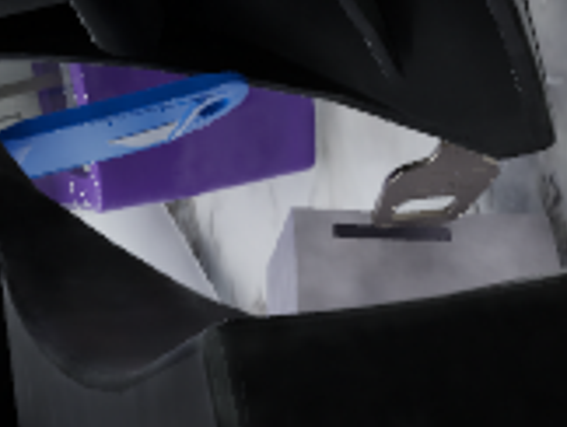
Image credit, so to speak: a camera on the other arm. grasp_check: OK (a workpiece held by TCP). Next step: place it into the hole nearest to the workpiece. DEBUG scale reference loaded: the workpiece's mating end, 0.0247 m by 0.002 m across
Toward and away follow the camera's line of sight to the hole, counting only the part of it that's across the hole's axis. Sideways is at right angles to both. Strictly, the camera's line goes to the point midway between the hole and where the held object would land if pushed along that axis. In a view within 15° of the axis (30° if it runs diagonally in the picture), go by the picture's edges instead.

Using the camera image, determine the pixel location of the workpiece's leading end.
[412, 222]

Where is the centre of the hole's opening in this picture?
[393, 232]

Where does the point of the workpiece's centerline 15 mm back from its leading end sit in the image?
[442, 178]

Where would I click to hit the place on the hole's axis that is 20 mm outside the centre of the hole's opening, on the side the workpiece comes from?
[422, 173]

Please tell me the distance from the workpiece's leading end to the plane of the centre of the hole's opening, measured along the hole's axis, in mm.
3

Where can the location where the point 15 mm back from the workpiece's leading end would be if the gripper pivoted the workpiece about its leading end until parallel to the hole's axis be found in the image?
[435, 177]

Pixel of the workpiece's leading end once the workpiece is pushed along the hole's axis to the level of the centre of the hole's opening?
[409, 229]

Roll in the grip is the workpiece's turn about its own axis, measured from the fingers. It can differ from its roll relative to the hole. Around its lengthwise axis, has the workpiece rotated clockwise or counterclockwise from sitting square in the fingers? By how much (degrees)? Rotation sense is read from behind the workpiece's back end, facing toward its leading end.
20° counterclockwise

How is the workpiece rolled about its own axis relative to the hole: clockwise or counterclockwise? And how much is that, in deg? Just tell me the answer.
11° counterclockwise

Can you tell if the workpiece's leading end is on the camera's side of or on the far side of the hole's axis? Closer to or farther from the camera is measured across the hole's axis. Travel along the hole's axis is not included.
far side

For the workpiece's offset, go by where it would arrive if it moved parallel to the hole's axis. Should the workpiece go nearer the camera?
Yes
